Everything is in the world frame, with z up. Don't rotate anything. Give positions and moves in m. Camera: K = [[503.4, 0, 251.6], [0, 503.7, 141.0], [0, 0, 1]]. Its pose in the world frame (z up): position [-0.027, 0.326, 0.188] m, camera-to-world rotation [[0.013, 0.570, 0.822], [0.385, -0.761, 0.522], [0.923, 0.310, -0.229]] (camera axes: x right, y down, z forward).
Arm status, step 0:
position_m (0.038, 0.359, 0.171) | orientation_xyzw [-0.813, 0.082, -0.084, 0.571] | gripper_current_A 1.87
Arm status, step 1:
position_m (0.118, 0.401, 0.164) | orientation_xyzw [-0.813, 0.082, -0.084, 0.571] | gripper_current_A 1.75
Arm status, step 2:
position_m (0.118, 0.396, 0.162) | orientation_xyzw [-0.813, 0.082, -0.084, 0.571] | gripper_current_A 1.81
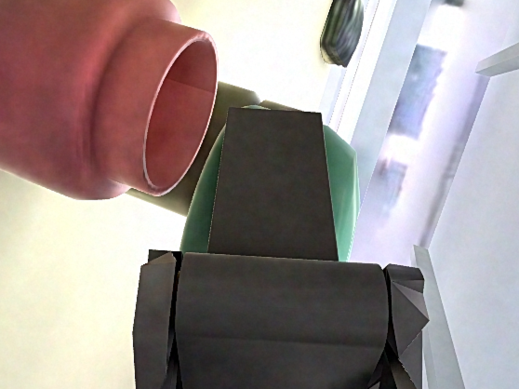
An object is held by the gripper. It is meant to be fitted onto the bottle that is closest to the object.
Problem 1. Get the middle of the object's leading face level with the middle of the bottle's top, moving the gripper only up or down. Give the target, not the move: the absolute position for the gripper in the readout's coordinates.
(0.118, 0.396, 0.137)
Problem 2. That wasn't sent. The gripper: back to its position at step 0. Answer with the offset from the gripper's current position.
(-0.080, -0.037, 0.009)
